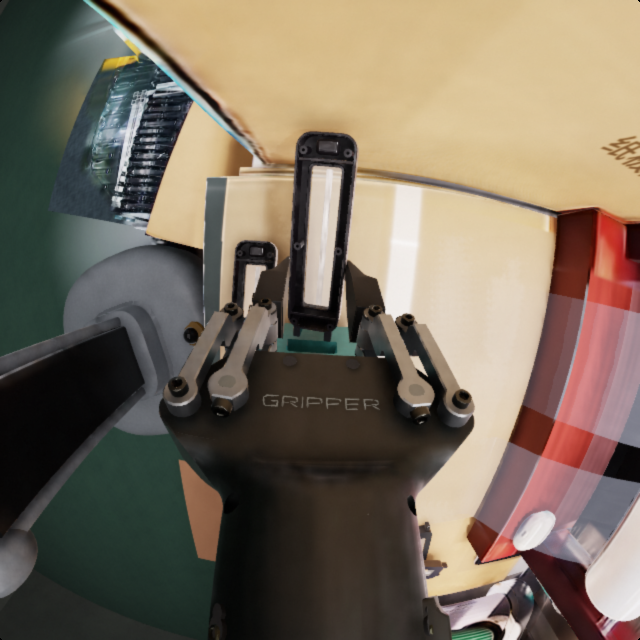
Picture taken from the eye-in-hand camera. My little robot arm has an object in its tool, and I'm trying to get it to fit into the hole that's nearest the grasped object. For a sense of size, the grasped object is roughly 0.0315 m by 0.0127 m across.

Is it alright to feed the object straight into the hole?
No. Turn the object 11° counterclockwise, as seen from its rear end. Shift the object 5.2 mm toward the camera. Then slide it straight in.
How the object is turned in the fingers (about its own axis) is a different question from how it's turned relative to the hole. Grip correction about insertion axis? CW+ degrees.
-12°
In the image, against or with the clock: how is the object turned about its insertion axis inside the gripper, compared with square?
with the clock
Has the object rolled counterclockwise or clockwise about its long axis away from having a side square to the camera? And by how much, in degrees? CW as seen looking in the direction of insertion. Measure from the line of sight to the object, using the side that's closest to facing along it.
clockwise, 9°
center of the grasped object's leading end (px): (312,336)
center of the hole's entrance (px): (311,346)
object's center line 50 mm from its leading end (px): (318,262)
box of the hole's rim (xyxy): [285, 338, 337, 354]
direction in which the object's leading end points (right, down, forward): [-0.08, 0.86, 0.50]
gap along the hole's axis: 4.5 mm
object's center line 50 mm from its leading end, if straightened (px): (318,262)
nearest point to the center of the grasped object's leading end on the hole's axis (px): (312,340)
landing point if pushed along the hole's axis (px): (312,341)
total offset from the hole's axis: 5.2 mm
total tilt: 0°
